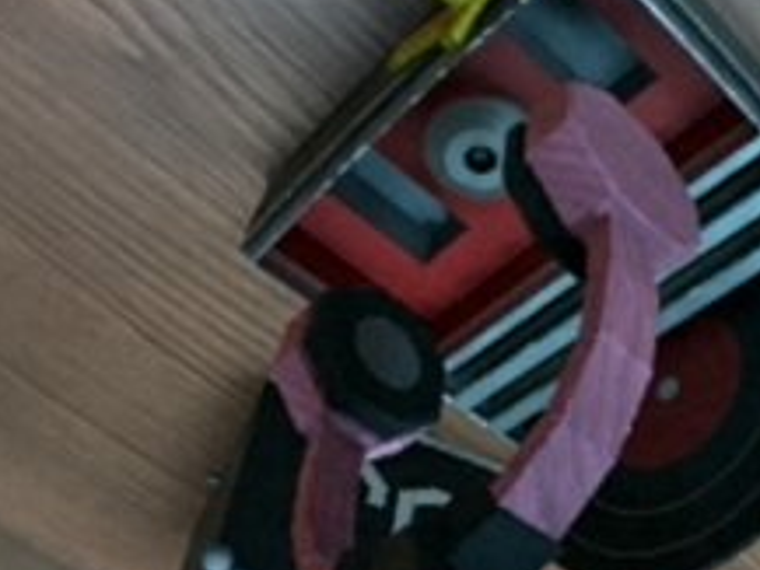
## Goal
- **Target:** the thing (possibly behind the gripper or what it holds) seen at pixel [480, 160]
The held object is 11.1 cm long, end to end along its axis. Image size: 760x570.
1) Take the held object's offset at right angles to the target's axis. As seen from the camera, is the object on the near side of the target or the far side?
near

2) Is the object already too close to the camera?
Yes

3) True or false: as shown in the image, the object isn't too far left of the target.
True
